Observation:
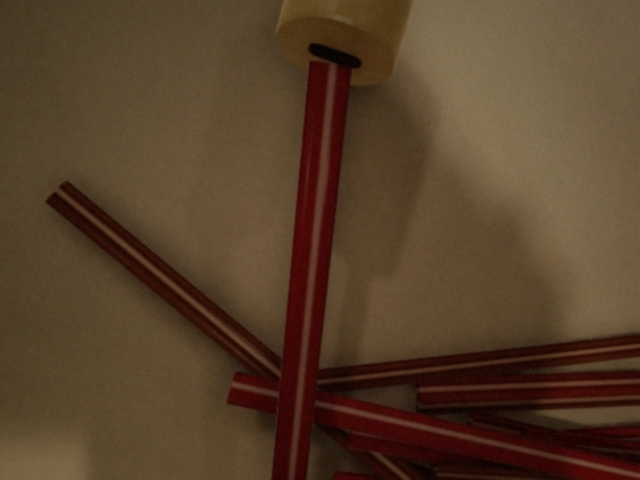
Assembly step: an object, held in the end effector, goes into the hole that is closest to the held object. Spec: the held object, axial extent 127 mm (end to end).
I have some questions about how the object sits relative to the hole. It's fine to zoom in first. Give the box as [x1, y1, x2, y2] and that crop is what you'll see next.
[210, 0, 500, 290]
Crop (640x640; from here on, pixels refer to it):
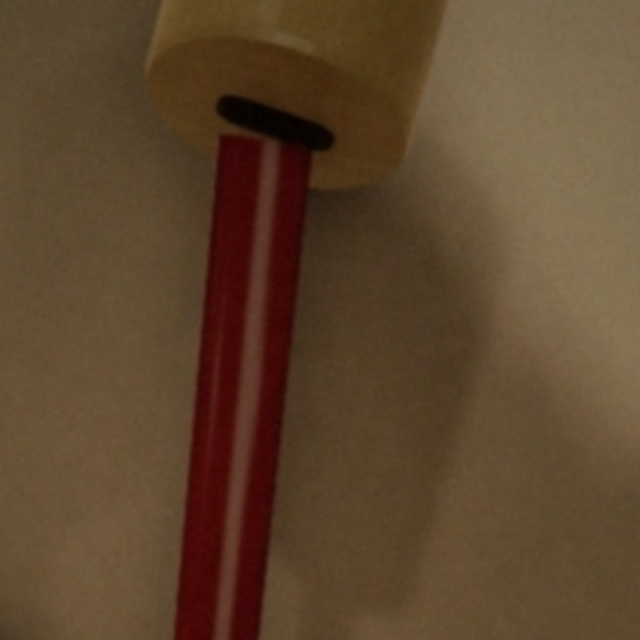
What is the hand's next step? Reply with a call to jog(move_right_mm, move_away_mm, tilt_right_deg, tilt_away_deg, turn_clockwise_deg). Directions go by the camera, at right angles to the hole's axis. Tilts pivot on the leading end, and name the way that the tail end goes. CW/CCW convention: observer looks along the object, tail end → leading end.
jog(0.3, 3.6, -10, -8, 0)
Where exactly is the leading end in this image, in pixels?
[265, 143]
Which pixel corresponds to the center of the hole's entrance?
[275, 124]
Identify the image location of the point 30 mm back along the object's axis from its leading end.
[219, 602]
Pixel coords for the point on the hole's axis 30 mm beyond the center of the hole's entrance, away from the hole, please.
[161, 552]
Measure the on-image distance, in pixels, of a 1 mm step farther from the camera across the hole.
7.2
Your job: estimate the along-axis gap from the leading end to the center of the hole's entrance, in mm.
3.1 mm
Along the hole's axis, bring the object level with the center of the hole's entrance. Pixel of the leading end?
[278, 95]
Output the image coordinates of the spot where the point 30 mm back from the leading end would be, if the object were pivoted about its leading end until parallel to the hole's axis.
[143, 601]
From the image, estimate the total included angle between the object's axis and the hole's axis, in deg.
12.4°
